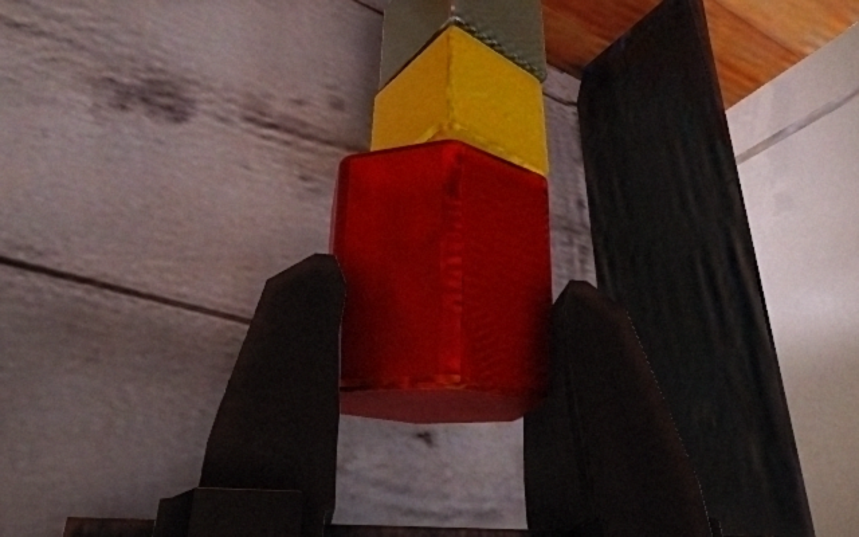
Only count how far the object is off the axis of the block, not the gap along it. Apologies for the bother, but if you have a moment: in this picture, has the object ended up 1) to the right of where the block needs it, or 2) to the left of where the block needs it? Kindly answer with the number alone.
2
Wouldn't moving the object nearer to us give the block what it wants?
No
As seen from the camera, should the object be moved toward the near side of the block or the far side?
far
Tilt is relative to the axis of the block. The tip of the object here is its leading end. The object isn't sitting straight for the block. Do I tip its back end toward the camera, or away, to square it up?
Toward
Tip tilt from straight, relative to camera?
10° toward the camera.
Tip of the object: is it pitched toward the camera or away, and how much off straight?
Toward, 10°
